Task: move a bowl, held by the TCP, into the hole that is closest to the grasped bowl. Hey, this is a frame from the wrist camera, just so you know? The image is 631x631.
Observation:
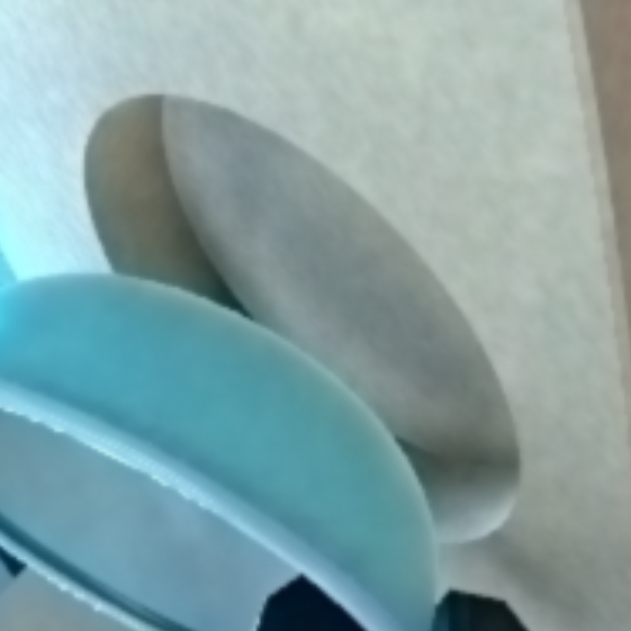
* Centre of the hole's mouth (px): [283, 336]
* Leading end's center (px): [230, 393]
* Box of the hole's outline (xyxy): [83, 95, 518, 542]
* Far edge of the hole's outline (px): [211, 406]
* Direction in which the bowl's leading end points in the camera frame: [0.44, -0.84, 0.33]
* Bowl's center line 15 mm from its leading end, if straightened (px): [143, 477]
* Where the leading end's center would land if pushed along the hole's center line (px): [277, 347]

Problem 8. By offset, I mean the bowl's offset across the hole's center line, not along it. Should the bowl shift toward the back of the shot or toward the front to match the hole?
Toward the front

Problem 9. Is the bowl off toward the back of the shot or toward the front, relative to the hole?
Toward the back

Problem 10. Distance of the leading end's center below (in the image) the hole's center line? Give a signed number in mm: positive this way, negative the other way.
0.5

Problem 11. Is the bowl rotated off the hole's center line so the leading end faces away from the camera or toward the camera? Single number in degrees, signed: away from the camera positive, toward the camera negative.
2

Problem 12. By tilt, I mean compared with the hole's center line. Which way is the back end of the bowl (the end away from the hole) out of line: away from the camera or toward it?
Toward it

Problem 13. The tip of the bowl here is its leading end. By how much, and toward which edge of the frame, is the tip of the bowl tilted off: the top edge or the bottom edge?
15° toward the top edge

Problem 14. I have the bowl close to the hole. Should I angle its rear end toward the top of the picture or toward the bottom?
Top
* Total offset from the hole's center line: 3.5 mm
